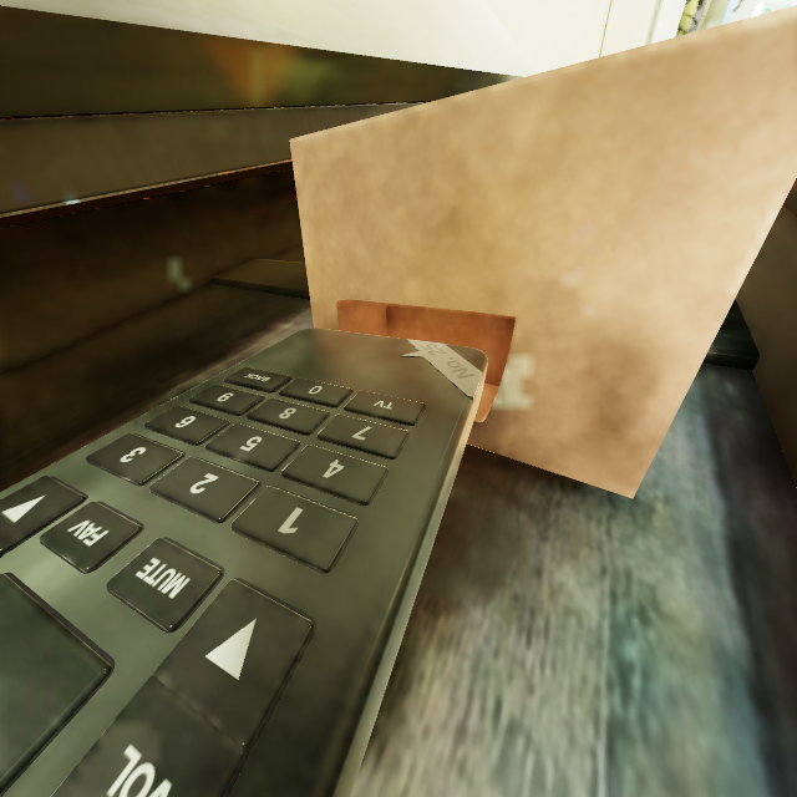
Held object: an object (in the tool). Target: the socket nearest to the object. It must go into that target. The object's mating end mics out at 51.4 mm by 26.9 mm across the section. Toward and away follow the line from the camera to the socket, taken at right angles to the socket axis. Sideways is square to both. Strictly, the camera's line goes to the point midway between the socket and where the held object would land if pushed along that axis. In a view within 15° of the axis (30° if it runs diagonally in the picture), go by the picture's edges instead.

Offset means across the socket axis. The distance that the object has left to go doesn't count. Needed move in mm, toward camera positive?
4 mm
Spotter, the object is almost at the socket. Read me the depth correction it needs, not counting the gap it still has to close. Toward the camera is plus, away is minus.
+4 mm
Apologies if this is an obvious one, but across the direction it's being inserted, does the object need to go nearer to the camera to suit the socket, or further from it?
nearer
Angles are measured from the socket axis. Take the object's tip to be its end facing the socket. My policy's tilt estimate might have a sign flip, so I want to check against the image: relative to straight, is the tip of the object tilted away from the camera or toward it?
The tip is tilted away from the camera.
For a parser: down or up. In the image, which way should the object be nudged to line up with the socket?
up
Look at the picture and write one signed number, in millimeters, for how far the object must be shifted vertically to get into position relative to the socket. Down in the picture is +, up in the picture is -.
-3 mm
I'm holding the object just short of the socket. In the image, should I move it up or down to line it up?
up
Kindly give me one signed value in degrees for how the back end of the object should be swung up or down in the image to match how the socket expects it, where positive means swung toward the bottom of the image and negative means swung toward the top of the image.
-11°
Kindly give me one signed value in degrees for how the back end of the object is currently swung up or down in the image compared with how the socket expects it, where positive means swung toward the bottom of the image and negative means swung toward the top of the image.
+11°
